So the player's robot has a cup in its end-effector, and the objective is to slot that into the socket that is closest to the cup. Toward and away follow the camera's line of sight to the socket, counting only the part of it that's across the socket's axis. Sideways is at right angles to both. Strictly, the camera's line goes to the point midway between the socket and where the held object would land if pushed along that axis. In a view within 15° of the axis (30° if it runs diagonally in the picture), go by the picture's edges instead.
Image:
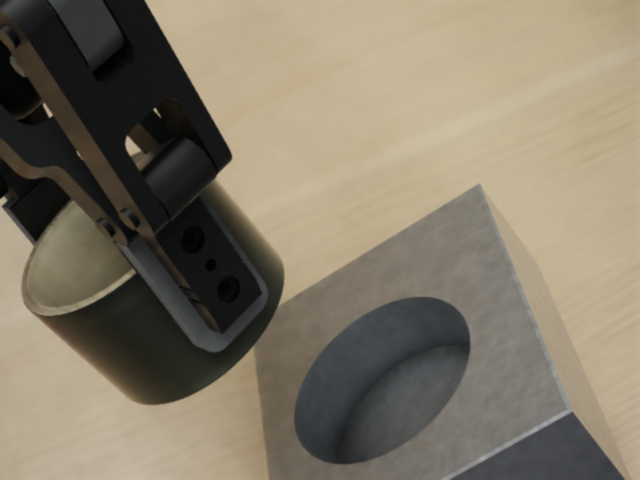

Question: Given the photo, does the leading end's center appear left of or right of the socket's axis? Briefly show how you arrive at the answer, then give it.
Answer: Leading end at (200, 321), socket at (379, 377)
Gap along the axis ≈ 49.7 mm
Pushed straight in, it lands at (304, 429)
Its miss has a component of 90.8 px left
Scale that way ≈ 3.54 px/mm
Offset = 90.8 / 3.54 = 25.6 mm
Answer: Left
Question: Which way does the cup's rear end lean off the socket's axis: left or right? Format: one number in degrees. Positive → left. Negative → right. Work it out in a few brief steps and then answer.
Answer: Leading end at (200, 321)
10 mm back along its center line: (177, 298)
If it were straight, that would be at (177, 297)
The difference has a component of 0.0 px right
At about 3.86 px/mm, that's 0.0 / 3.86 = 0.0 mm
Its rear end leans asin(0.0 / 10) = 0° that way
Answer: 0
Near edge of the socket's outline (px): (428, 424)
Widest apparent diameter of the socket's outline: 206 px
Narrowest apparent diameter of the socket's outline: 127 px
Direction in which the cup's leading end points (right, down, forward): [0.55, 0.65, 0.53]
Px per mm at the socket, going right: 3.5
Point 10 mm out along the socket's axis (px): (360, 355)
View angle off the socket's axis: 52°
